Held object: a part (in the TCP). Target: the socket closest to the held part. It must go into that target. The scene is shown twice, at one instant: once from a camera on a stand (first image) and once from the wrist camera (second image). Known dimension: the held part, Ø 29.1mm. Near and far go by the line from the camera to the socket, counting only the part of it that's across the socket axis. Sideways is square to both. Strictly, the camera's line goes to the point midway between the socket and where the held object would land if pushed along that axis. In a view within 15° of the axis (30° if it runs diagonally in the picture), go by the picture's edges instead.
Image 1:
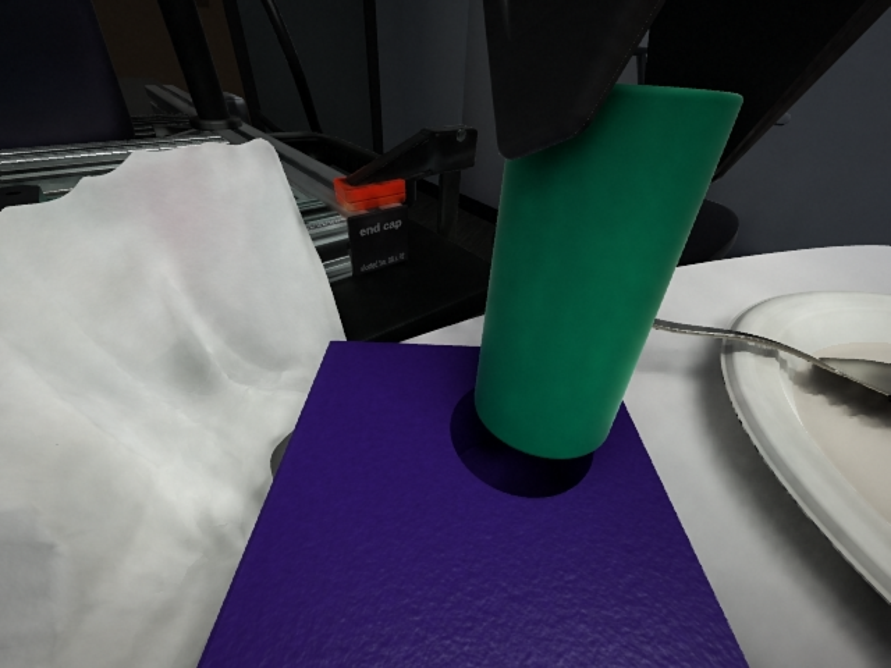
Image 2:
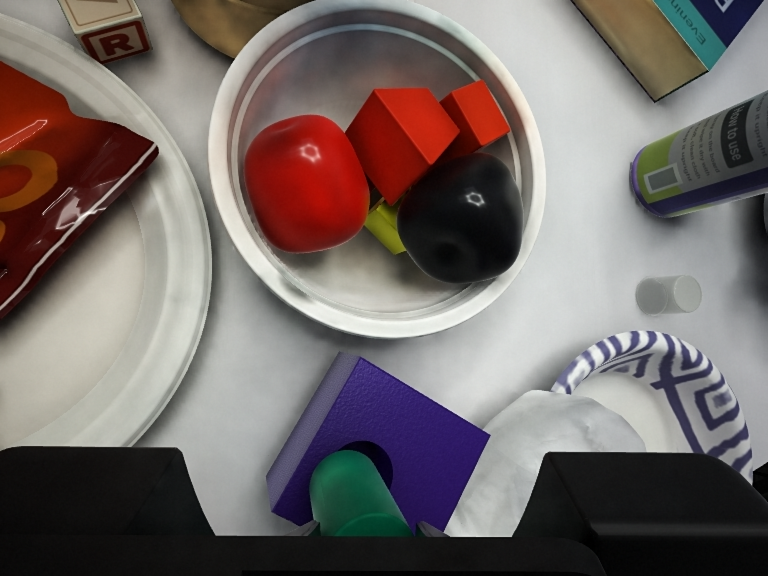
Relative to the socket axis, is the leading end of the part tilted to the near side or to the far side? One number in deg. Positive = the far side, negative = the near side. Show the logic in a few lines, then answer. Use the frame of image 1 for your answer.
Leading end at [539, 406]
50 mm back along its center line: [604, 155]
If it were straight, that would be at [608, 162]
The difference has a component of 7.4 px to the far side
At about 1.52 px/mm, that's 7.4 / 1.52 = 4.9 mm
Its back end leans asin(4.9 / 50) = 6° that way, so its leading end points to the near side
Answer: -6
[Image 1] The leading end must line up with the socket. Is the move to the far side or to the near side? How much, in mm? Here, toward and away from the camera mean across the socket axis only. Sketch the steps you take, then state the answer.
Image 1: leading end at [539, 406], socket at [520, 429]
Image 2: leading end at [344, 484], socket at [359, 476]
Let g be the gap along the axis, d the offset away from image 1's camera, and s the offset to the right in image 1
s ≈ 2.6 mm
In image 1 it looks 5.9 mm out along the axis: 0.65 g + 0.76 d - 0.02 s = 5.9
In image 2 it looks -6.6 mm across the axis (right is positive): -1.0 d - 0.02 s = -6.6
Solving: g = 1.5 mm, d = 6.5 mm
Answer: 6.5 mm to the near side
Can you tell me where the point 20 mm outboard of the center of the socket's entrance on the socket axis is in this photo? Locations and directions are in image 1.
[538, 357]
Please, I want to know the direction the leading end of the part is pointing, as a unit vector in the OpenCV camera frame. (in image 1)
[-0.06, 0.85, 0.53]
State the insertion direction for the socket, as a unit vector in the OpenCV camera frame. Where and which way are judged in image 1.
[-0.04, 0.79, 0.61]
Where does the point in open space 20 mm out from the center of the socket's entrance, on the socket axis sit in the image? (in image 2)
[371, 492]
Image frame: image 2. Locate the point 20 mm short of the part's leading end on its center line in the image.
[351, 506]
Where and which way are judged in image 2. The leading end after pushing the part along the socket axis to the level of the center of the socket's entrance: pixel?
[343, 483]
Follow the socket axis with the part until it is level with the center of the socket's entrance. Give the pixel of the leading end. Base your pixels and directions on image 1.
[538, 411]
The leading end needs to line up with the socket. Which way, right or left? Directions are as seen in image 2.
right
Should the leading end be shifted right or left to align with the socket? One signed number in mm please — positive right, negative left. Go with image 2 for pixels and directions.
+6.7
